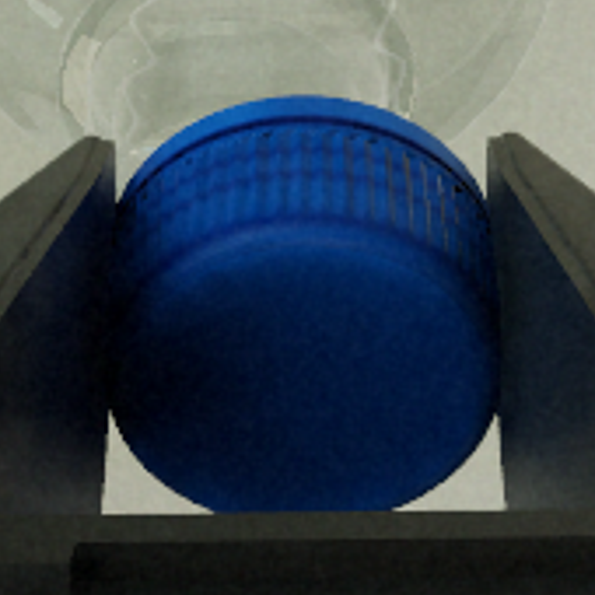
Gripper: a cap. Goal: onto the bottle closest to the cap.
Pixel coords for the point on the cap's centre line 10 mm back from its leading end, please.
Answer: [303, 333]

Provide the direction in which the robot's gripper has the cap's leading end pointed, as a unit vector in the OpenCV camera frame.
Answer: [-0.03, -0.51, 0.86]

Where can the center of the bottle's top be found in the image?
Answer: [235, 217]

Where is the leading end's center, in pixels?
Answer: [301, 252]

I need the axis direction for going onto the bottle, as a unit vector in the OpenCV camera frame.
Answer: [-0.02, -0.57, 0.82]

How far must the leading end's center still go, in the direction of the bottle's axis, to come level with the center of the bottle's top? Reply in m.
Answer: 0.004 m

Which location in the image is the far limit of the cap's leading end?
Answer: [300, 397]

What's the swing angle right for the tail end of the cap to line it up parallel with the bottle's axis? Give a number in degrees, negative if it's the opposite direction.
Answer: -0.2

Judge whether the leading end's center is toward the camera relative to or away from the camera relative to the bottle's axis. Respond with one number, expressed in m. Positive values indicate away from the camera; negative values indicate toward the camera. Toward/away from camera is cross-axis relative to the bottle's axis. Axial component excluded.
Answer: 0.000

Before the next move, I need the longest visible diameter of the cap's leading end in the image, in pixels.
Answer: 387 px

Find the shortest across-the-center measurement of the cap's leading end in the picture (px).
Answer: 303 px

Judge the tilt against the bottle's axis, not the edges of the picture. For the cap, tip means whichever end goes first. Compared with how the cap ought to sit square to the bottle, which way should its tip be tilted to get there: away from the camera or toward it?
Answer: Toward it

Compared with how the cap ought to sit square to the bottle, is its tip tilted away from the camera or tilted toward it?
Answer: Away from the camera

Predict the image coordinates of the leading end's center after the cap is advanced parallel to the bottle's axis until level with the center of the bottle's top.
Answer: [300, 218]
